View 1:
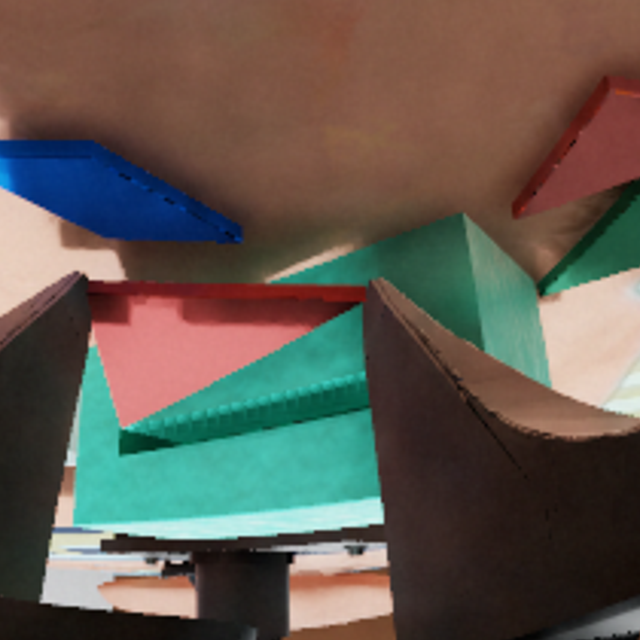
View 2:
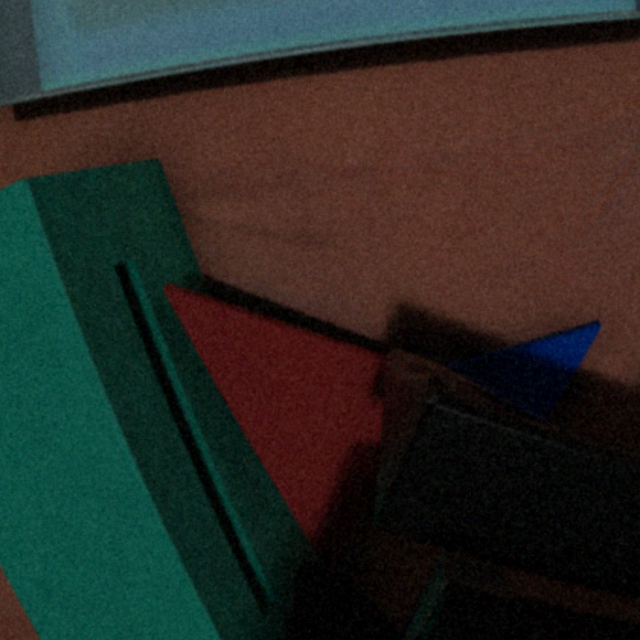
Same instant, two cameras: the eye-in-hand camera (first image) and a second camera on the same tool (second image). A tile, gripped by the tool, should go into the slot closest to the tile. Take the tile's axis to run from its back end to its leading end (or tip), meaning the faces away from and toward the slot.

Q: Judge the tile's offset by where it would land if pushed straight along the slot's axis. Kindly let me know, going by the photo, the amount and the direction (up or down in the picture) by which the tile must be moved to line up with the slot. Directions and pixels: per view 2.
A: Up, 1.9 mm
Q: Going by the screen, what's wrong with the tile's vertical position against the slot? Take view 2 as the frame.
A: It's low
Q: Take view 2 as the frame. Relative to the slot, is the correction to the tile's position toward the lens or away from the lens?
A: Toward the lens
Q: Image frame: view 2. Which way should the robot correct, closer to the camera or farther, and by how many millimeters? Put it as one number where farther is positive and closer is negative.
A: -11.7 mm
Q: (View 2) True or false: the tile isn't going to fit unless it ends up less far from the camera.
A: True
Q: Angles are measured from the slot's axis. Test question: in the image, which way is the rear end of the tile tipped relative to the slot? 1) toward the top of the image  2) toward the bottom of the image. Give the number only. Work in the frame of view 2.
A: 1
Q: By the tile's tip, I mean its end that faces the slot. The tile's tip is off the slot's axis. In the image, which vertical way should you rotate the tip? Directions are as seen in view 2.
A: Up
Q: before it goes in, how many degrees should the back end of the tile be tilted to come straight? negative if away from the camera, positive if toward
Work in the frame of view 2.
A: +9°
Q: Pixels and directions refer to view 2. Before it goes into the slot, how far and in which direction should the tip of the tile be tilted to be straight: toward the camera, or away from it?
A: 9° away from the camera
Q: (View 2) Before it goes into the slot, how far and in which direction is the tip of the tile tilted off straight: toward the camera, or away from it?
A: 9° toward the camera
